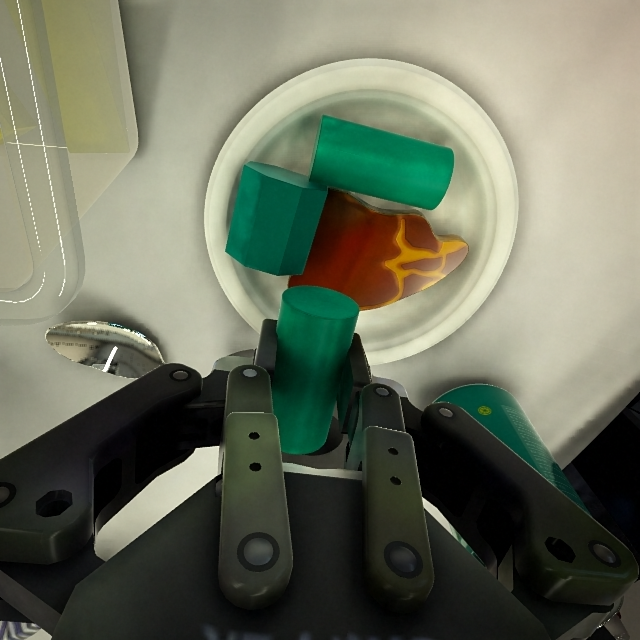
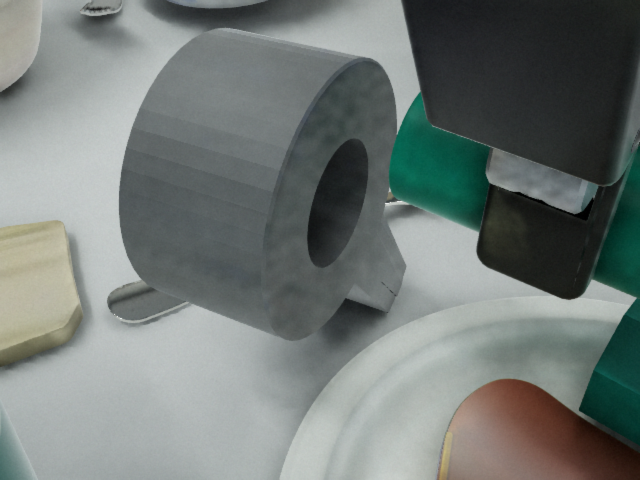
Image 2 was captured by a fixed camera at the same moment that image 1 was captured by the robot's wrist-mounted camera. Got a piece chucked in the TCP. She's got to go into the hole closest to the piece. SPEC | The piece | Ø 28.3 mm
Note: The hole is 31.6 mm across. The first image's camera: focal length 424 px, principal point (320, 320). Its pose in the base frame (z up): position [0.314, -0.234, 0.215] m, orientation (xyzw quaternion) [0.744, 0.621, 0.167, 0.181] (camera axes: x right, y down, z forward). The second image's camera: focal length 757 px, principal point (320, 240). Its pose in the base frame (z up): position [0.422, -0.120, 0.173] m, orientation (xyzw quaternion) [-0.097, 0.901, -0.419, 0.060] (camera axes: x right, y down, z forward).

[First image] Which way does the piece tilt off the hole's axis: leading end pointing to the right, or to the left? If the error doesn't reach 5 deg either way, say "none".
left

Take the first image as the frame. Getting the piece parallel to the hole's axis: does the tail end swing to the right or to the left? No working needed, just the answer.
left

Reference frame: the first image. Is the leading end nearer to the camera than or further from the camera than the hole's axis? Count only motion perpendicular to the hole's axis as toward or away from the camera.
nearer

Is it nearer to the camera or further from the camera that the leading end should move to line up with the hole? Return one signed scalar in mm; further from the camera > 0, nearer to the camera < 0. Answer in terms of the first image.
18.1

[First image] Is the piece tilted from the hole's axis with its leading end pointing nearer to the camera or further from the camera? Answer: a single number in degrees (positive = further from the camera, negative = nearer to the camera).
-3.1

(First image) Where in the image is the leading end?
(293, 430)

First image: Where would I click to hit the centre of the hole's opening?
(310, 430)

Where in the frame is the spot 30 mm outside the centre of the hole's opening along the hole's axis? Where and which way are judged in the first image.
(315, 378)

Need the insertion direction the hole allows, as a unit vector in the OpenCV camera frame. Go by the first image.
[-0.09, 0.88, 0.47]

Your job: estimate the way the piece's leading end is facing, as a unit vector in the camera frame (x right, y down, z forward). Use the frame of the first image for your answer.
[-0.19, 0.89, 0.42]

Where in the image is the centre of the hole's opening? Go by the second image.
(339, 204)

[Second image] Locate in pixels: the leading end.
(420, 138)

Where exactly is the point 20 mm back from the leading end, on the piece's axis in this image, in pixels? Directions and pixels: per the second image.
(504, 170)

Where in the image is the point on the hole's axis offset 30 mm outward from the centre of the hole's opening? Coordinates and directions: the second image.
(460, 240)

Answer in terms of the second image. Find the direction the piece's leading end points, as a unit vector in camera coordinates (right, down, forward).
[-0.83, -0.38, 0.41]

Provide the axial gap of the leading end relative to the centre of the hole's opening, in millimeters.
16.0

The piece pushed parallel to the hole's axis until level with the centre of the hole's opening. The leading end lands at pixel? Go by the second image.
(355, 122)

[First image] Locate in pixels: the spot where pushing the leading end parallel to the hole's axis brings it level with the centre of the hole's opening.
(291, 458)

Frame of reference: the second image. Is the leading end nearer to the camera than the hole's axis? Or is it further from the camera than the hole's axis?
nearer
